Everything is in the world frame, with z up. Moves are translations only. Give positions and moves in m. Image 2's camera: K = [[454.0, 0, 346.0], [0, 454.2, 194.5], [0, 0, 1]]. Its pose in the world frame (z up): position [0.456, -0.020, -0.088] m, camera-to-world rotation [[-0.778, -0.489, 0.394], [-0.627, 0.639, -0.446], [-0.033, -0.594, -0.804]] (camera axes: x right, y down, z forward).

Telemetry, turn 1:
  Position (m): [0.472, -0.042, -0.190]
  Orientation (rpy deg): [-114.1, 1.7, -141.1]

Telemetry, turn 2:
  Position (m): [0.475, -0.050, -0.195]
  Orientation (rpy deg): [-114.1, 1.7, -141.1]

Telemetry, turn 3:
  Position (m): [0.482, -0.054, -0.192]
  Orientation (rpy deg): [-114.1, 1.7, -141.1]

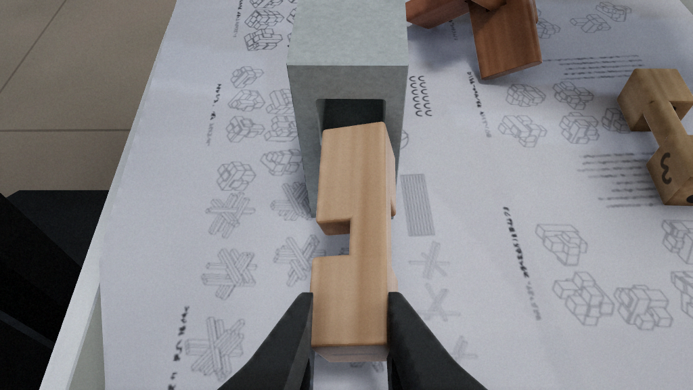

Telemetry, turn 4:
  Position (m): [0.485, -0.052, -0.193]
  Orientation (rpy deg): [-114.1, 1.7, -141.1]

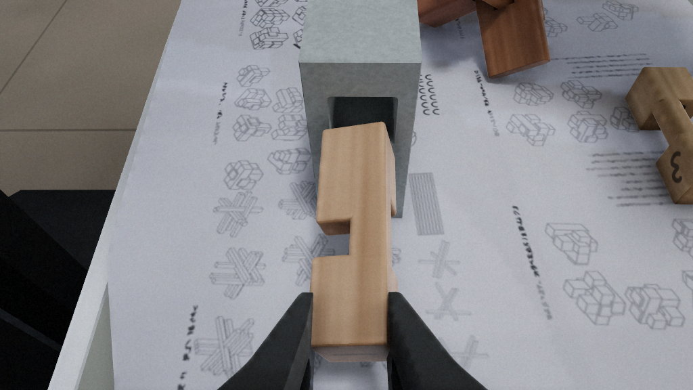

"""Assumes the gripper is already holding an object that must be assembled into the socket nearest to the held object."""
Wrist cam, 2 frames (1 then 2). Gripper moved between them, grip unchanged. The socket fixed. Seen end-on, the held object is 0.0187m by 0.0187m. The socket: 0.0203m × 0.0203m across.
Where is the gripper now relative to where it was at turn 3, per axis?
[0.003, 0.002, -0.001]
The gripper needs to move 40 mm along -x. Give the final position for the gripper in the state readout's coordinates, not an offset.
[0.445, -0.052, -0.193]
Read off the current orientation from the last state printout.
[-114.1, 1.7, -141.1]
